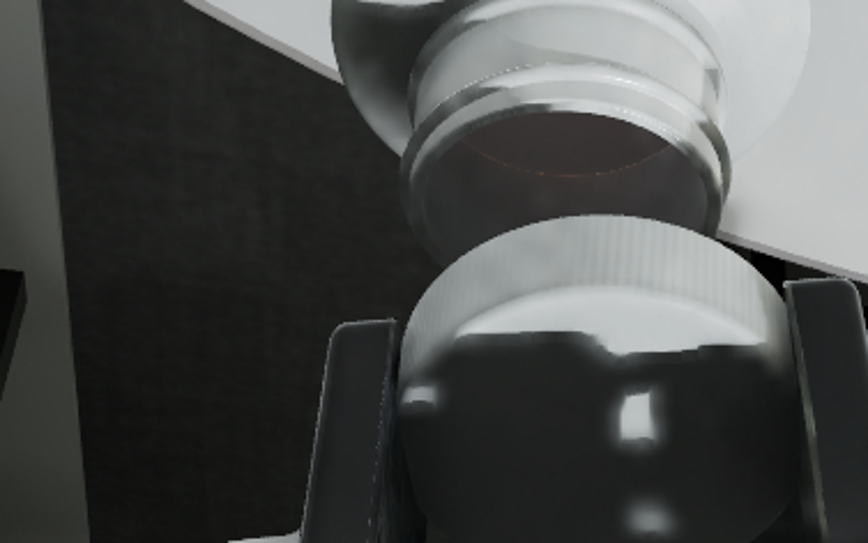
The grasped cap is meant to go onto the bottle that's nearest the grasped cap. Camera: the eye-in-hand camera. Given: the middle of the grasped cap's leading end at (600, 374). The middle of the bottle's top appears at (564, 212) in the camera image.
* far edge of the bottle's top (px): (564, 310)
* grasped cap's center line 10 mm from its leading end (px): (600, 443)
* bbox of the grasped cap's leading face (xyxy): [400, 213, 802, 512]
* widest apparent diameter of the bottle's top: 315 px
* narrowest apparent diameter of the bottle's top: 207 px
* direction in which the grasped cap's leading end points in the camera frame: [0.04, -0.64, 0.76]
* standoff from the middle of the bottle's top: 24.3 mm
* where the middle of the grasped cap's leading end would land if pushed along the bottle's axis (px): (601, 193)
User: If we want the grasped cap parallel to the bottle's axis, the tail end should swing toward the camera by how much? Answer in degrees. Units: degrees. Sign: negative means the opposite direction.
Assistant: -12
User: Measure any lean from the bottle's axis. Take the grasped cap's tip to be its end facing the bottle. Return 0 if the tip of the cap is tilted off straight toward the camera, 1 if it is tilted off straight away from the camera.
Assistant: 1
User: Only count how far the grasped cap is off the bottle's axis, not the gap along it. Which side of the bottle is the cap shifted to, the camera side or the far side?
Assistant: The camera side, 3.3 mm.
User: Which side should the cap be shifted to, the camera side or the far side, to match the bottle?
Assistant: The far side, 3.3 mm.
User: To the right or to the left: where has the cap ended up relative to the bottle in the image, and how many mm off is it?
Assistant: To the right, 4.0 mm
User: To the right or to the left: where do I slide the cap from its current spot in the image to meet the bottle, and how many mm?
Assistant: To the left, 4.0 mm
